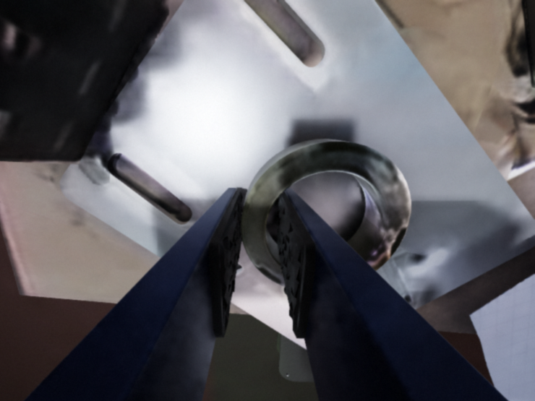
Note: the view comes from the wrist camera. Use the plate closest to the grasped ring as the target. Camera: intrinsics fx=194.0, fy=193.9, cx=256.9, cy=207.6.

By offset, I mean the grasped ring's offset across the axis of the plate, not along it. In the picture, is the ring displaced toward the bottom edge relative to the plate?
Yes
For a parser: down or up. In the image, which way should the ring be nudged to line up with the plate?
up
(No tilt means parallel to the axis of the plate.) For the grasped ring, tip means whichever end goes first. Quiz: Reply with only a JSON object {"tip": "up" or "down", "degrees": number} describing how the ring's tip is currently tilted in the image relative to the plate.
{"tip": "up", "degrees": 6}
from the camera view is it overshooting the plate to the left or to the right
to the right
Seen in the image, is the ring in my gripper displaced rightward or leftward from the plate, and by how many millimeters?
Rightward, 3.7 mm
